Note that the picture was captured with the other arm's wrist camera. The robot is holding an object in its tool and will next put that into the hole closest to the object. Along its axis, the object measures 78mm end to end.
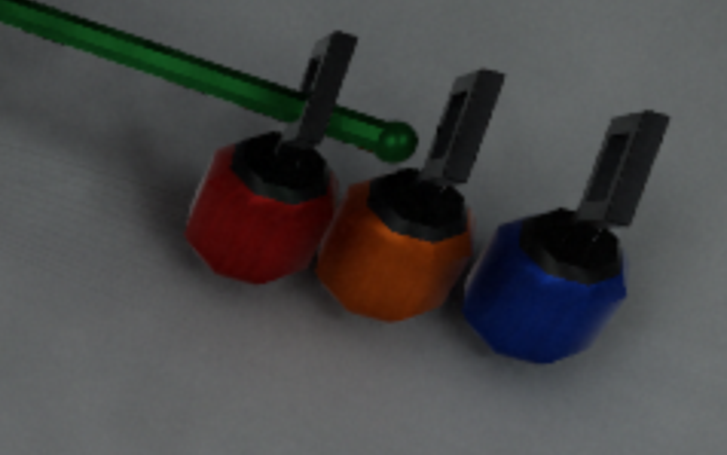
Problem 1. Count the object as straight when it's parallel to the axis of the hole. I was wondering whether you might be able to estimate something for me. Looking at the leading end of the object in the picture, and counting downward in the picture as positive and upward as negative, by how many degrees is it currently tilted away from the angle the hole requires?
+4°
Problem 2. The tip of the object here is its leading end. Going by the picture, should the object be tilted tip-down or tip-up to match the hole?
tip-up
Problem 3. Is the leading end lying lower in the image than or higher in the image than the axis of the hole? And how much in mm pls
Lower, 3.8 mm
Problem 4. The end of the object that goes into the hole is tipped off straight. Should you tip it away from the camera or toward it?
away
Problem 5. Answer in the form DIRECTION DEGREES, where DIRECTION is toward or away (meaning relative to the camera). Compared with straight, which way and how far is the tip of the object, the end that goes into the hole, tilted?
toward 13
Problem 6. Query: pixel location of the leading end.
(416, 149)
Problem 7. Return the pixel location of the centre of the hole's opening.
(448, 126)
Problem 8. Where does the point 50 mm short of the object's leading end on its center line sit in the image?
(34, 18)
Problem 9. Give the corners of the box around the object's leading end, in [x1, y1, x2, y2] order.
[407, 131, 424, 168]
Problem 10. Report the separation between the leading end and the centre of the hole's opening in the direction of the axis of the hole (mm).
2.6 mm
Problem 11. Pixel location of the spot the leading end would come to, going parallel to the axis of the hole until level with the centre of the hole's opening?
(438, 155)
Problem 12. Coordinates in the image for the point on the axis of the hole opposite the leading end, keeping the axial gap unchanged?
(426, 120)
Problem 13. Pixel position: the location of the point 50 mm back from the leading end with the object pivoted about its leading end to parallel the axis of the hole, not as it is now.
(15, 43)
